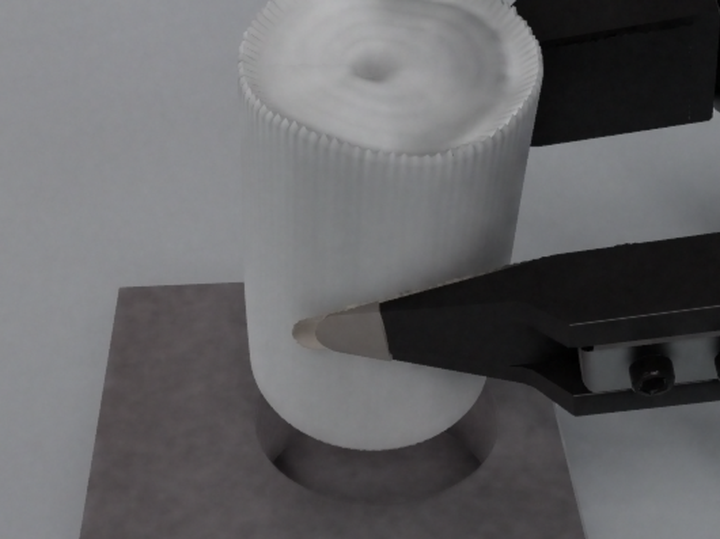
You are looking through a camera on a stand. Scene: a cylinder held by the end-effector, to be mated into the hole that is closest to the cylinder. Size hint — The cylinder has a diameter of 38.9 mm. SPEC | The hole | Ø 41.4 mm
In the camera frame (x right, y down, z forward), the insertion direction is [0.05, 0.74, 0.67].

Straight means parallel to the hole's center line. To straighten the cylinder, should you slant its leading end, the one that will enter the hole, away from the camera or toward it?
toward

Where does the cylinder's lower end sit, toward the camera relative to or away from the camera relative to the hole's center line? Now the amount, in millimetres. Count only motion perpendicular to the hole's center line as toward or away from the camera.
Away, 1 mm

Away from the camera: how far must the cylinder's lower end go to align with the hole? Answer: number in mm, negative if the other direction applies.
-1

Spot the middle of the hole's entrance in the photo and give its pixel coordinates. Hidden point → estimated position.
(376, 414)

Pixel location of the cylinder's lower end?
(368, 359)

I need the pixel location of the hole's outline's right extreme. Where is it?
(499, 414)

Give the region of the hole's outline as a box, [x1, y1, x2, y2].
[254, 337, 499, 503]

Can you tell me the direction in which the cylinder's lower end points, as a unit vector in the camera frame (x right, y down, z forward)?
[0.02, 0.57, 0.82]

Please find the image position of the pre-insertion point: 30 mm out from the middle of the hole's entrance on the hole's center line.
(376, 272)

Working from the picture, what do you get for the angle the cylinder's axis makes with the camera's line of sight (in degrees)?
36 deg

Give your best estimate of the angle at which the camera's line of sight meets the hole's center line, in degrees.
46 deg

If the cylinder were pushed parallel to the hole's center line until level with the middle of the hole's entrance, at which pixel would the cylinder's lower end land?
(368, 412)

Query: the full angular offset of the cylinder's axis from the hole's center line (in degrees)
13 deg
